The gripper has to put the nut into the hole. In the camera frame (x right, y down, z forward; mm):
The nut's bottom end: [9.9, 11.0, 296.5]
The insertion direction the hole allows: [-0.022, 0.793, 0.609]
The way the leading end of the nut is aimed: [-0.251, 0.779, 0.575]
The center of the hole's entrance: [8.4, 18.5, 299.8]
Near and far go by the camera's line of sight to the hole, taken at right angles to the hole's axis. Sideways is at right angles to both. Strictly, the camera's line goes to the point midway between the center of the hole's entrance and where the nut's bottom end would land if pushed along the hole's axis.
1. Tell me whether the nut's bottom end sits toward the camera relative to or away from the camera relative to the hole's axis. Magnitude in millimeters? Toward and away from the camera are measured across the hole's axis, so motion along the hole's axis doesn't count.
away, 2 mm

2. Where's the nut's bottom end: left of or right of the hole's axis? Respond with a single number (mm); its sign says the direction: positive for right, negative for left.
1

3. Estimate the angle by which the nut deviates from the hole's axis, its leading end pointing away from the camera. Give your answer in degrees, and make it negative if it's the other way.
-2

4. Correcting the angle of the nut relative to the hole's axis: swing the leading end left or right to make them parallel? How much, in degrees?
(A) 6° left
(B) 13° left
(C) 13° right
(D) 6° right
C
